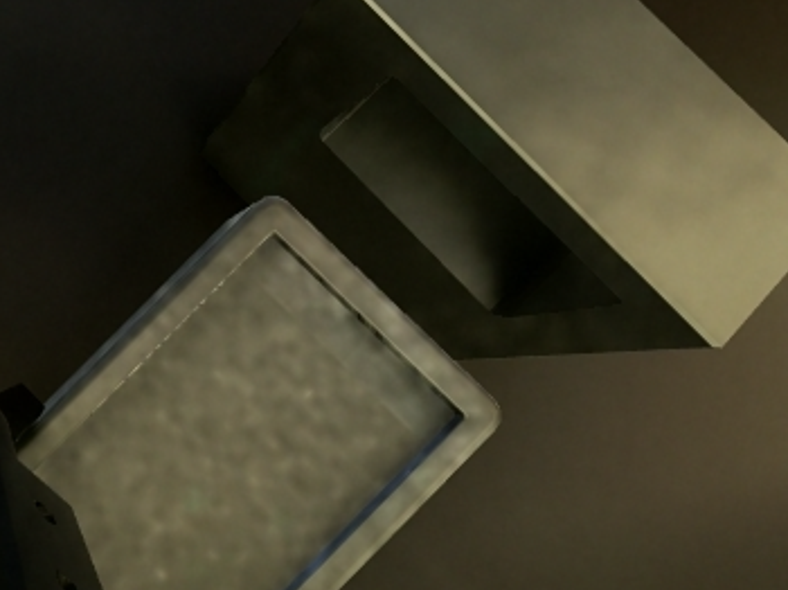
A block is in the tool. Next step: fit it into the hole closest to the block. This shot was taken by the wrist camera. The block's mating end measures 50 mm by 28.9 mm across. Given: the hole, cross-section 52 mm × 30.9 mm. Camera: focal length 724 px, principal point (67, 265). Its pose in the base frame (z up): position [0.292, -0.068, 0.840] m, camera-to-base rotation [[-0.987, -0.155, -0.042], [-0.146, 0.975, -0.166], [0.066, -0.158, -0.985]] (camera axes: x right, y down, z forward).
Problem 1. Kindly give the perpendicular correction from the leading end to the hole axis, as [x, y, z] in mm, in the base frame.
[-0.6, 0.5, -2.8]
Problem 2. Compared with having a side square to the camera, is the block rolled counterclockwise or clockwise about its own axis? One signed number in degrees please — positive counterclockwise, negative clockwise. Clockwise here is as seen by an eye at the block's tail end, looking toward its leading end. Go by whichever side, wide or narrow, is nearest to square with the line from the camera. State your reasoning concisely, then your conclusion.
Across its leading end, its midline runs from (256, 200) to (463, 399)
Square to the camera, that would run from (252, 207) to (477, 400)
So it's rolled about 13° clockwise
Answer: -13
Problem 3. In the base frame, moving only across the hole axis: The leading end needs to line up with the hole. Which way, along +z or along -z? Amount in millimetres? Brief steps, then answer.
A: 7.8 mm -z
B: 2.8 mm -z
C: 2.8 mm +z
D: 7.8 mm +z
Move right ≈ 0.1 mm, along [-0.76, 0.61, 0.24]
Move to the far side ≈ 2.9 mm, along [-0.18, 0.15, -0.97]
z: 0.1 × 0.24 + 2.9 × -0.97 = -2.8 mm
Answer: B
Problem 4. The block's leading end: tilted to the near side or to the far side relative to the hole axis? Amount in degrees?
8° to the near side
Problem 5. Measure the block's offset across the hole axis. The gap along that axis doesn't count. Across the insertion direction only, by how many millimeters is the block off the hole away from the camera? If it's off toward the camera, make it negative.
-2.9 mm
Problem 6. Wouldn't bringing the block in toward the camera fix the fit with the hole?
No
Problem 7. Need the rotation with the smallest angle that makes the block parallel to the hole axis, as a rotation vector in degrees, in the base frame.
[6, -5, -2]
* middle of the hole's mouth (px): (450, 207)
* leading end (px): (358, 298)
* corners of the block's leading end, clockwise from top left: (240, 211), (277, 186), (511, 410), (424, 390)
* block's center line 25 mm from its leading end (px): (256, 401)
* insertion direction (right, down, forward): [0.73, -0.66, 0.16]
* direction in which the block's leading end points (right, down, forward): [0.71, -0.71, 0.02]
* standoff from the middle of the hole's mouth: 26.0 mm
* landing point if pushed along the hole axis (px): (456, 200)
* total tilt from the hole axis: 8°
